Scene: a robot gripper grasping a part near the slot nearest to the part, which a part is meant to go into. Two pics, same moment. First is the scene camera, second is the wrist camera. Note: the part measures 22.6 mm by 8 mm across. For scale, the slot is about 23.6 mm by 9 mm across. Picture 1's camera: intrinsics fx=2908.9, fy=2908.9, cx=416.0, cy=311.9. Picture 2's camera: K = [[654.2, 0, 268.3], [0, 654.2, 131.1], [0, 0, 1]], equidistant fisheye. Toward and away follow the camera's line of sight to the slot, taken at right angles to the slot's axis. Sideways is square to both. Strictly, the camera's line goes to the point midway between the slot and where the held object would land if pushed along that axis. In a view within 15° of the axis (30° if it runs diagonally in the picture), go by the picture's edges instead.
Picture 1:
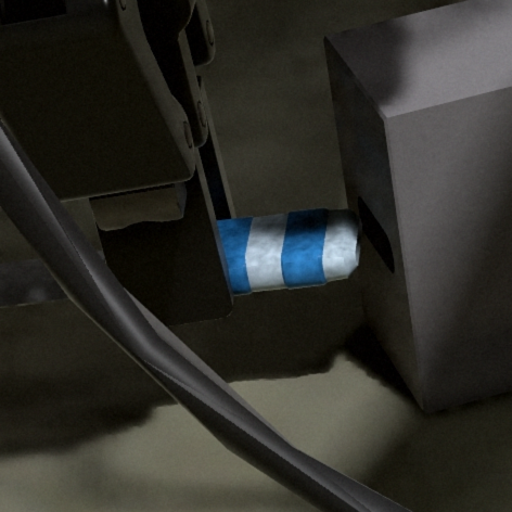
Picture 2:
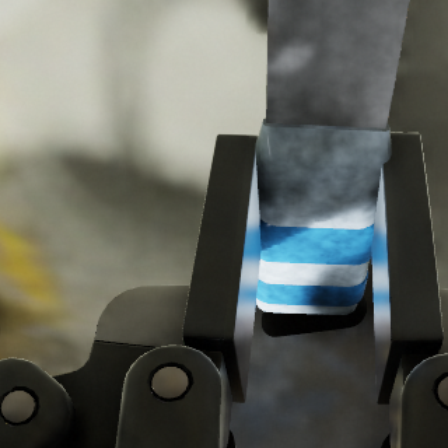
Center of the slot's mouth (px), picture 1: [375, 234]
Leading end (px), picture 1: [358, 241]
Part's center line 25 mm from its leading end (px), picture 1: [236, 256]
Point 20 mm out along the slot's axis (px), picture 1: [280, 259]
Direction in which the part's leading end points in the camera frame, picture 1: [0.98, -0.12, -0.13]
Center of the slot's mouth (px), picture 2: [312, 313]
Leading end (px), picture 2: [306, 305]
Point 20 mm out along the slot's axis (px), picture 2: [282, 269]
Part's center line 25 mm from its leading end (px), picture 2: [314, 235]
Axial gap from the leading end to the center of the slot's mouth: 3.7 mm
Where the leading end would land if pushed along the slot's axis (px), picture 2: [311, 312]
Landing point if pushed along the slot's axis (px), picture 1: [376, 236]

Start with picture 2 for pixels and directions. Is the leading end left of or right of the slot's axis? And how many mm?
0.2 mm left

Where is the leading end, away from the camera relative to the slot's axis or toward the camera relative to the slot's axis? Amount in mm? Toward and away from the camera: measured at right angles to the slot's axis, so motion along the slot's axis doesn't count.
0.5 mm away

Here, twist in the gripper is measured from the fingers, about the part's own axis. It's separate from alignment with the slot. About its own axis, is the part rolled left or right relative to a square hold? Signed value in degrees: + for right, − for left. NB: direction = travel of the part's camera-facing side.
1.0
